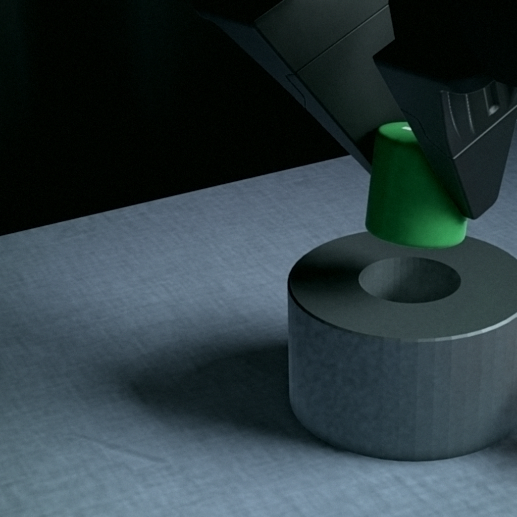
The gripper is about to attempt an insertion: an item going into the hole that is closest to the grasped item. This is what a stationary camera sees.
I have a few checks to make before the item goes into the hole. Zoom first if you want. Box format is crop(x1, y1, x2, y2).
crop(220, 100, 500, 380)
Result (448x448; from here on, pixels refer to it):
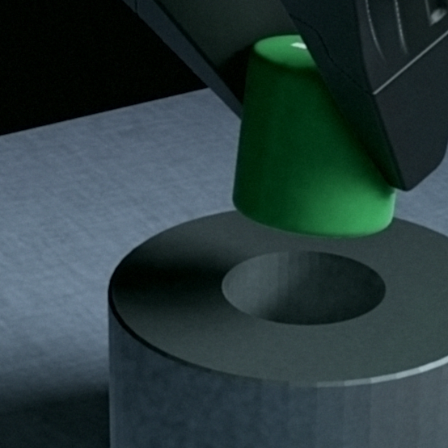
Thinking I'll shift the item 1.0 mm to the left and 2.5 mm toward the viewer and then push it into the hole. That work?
Not yet. That move goes the wrong way. Tilt the item's upper end 6° to the left and 8° toward the viewer, pivoting on its bottom. Move the item 1.0 mm to the left and 2.5 mm away from the viewer. Then push it straight in.
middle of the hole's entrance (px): (303, 286)
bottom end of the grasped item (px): (311, 213)
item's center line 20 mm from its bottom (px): (324, 105)
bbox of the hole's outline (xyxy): [222, 251, 386, 325]
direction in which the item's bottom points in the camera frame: [-0.08, 0.94, 0.32]
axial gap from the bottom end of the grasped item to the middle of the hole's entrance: 15.9 mm
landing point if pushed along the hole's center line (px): (309, 293)
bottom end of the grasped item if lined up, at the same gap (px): (305, 207)
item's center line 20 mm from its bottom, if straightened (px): (313, 109)
